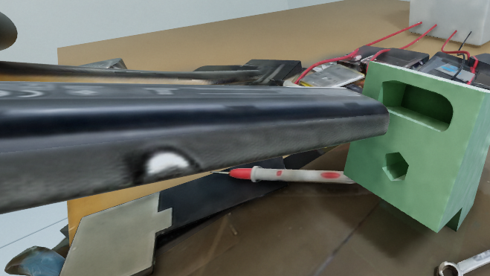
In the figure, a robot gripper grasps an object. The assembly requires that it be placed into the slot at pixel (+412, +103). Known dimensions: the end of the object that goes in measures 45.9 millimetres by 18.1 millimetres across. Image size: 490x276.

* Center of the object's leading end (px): (359, 109)
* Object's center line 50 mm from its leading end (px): (281, 114)
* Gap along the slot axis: 13 mm
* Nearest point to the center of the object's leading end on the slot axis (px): (400, 103)
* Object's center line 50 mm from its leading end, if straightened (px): (285, 112)
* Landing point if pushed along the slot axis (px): (372, 108)

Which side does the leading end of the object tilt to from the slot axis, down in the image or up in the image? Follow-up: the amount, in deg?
Up, 1°

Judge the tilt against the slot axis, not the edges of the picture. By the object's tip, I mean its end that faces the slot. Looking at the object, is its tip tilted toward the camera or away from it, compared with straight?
toward

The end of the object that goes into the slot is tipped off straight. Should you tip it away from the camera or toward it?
away

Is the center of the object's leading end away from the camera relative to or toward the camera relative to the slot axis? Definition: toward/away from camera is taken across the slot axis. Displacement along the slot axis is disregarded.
Away

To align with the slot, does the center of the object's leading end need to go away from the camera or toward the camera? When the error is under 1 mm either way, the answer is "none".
Toward
